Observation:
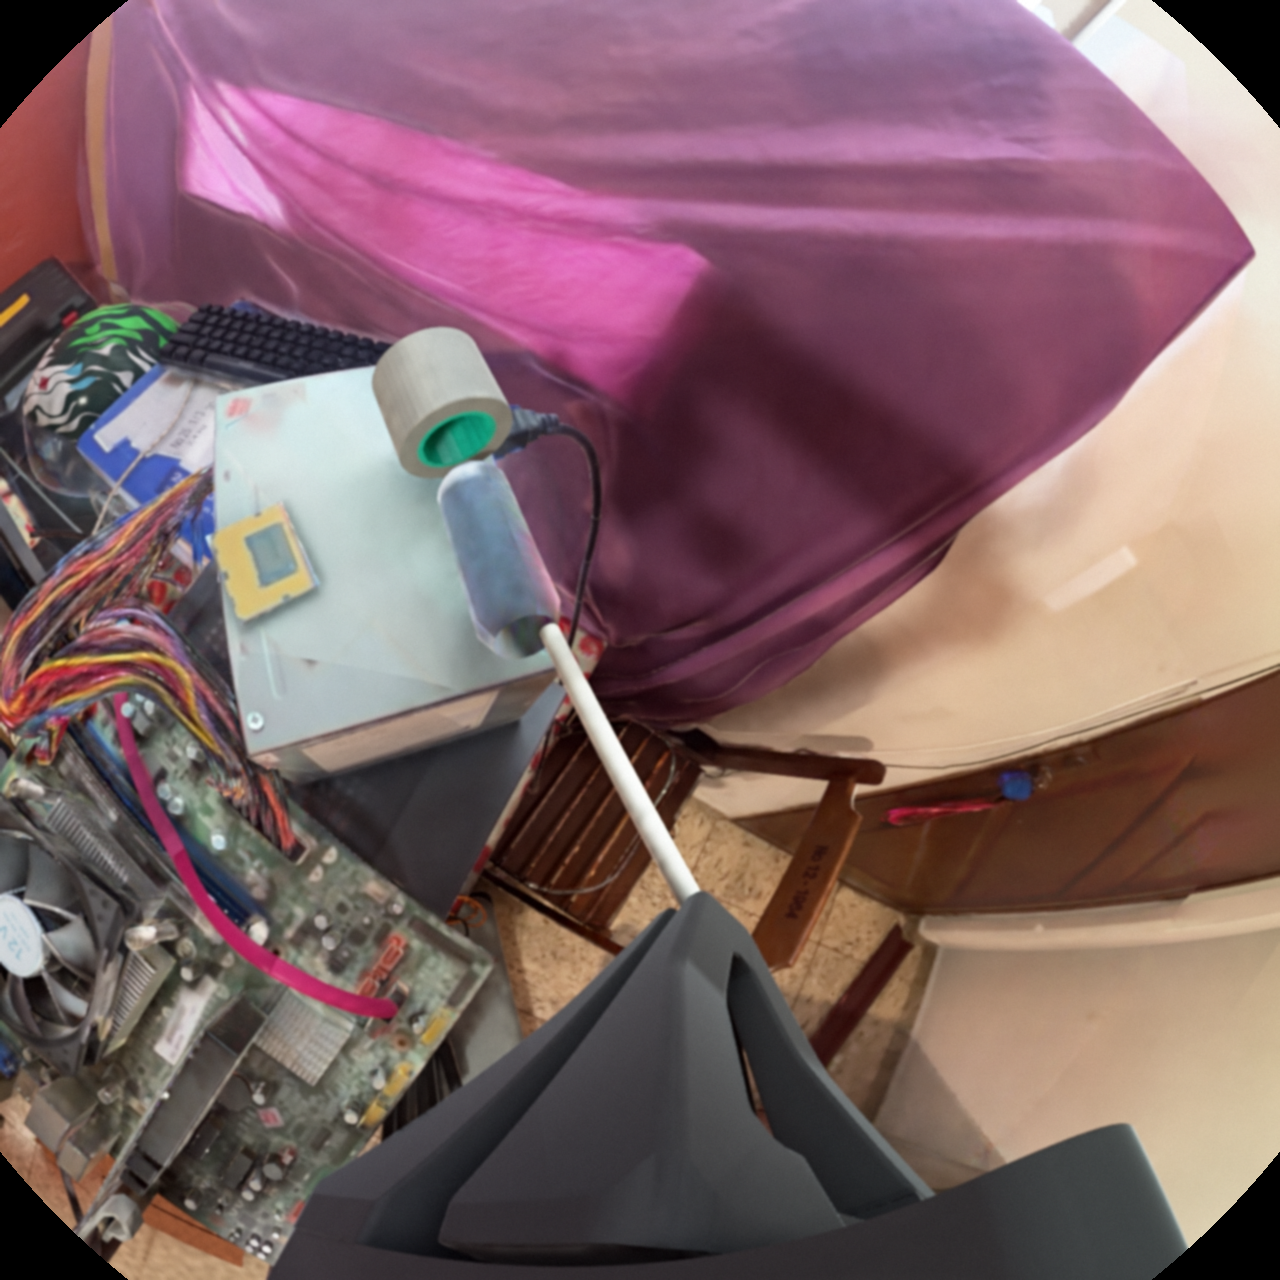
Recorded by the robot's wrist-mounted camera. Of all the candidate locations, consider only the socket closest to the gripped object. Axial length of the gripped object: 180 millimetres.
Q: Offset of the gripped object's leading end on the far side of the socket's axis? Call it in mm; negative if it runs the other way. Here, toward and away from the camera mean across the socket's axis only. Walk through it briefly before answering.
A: Leading end at x=469, y=483, socket at x=457, y=440
Gap along the axis ≈ 13.9 mm
Pushed straight in, it lands at x=454, y=450
Its miss has a component of 7.8 px further from the camera
Scale that way ≈ 1.74 px/mm
Offset = 7.8 / 1.74 = 4.5 mm
Answer: 4.5
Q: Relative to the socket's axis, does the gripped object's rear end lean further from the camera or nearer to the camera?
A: Nearer
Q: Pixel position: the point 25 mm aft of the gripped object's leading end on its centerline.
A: x=489, y=533
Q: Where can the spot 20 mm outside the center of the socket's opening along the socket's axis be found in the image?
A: x=480, y=488
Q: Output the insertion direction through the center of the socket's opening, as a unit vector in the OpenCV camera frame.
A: [-0.48, -0.87, 0.15]
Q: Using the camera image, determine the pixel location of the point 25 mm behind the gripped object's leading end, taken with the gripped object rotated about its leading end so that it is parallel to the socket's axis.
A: x=501, y=548
